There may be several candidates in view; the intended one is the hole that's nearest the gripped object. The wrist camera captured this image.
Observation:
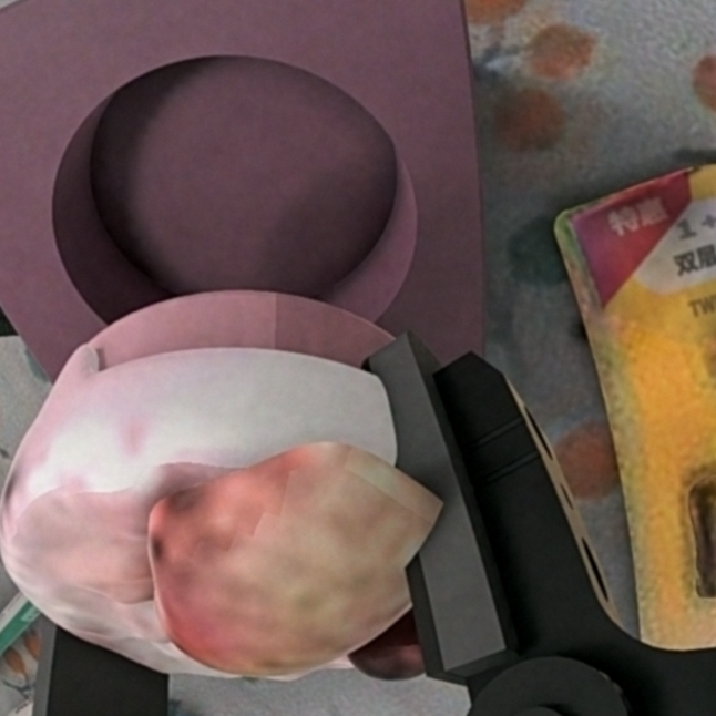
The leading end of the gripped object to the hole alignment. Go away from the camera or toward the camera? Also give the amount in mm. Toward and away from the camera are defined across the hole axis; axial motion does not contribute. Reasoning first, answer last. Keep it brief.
Leading end at [249, 444], hole at [229, 238]
Gap along the axis ≈ 34.8 mm
Pushed straight in, it lands at [260, 312]
Its miss has a component of 69.9 px away from the camera
Scale that way ≈ 4.27 px/mm
Offset = 69.9 / 4.27 = 16.4 mm
=> Toward, 16.4 mm
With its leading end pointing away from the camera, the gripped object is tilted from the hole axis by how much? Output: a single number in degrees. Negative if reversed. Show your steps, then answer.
If it were straight, the gripped object would be seen about 50° from end-on
It's seen about 51° from end-on
Its back end leans 51 - 50 = 1° away from the camera, so its leading end points toward the camera
=> -1
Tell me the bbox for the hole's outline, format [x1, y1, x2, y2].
[52, 55, 416, 373]
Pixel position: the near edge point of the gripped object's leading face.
[277, 285]
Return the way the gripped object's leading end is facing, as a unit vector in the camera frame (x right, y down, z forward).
[0.03, -0.76, 0.65]
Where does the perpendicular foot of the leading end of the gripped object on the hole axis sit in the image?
[206, 362]
